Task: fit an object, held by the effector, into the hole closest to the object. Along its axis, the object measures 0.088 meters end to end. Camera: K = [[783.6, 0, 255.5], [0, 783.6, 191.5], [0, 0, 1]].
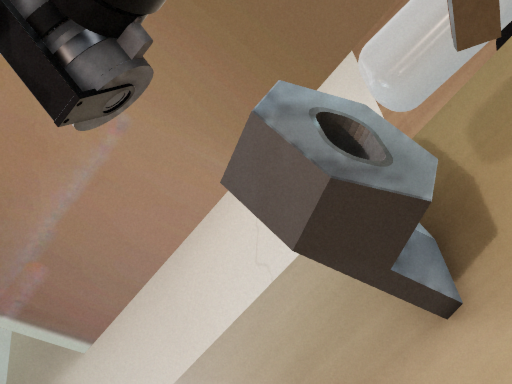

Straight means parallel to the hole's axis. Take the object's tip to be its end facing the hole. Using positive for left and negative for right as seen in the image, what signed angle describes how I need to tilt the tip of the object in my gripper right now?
-19°
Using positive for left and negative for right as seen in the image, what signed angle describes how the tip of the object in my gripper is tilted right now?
19°
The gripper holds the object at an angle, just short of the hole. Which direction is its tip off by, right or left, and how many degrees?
Left, 19 degrees
